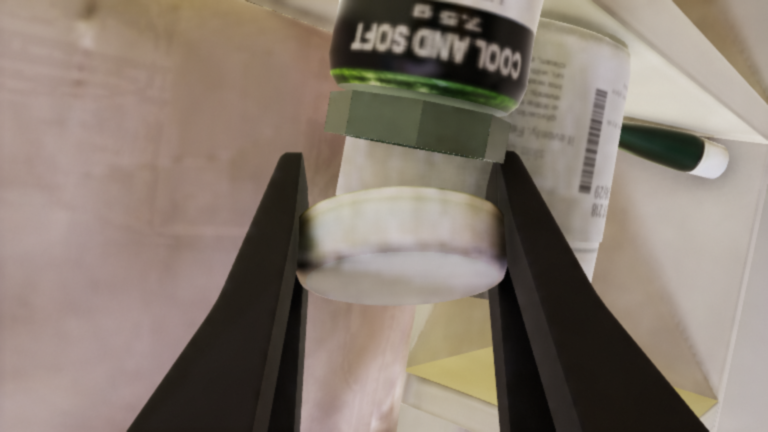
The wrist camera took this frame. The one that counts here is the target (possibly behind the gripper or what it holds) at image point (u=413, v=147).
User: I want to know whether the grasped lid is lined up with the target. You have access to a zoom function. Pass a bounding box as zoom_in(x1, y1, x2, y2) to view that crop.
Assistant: zoom_in(270, 40, 580, 350)
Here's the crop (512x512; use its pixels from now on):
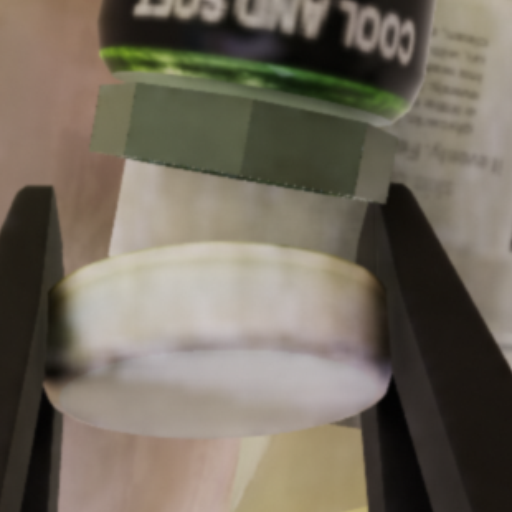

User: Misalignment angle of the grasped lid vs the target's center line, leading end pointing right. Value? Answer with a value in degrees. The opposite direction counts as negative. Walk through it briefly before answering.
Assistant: Leading end at (214, 306)
10 mm back along its center line: (217, 408)
If it were straight, that would be at (196, 408)
The difference has a component of 20.5 px right
At about 10.63 px/mm, that's 20.5 / 10.63 = 1.9 mm
Its rear end leans asin(1.9 / 10) = 11° that way, so its leading end points left
=> -11

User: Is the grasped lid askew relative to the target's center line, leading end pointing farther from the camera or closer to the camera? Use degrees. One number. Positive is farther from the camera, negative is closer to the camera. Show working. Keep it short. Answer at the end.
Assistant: If it were straight, the grasped lid would be seen about 95° from end-on
It's seen about 70° from end-on
Its rear end leans 95 - 70 = 25° closer to the camera, so its leading end points farther from the camera
=> 25
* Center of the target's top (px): (237, 177)
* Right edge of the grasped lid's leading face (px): (385, 306)
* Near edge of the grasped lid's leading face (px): (208, 238)
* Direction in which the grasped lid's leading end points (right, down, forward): [-0.02, -0.93, 0.36]
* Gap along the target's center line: 12.4 mm
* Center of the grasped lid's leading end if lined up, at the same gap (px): (213, 310)
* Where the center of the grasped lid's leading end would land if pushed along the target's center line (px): (237, 178)
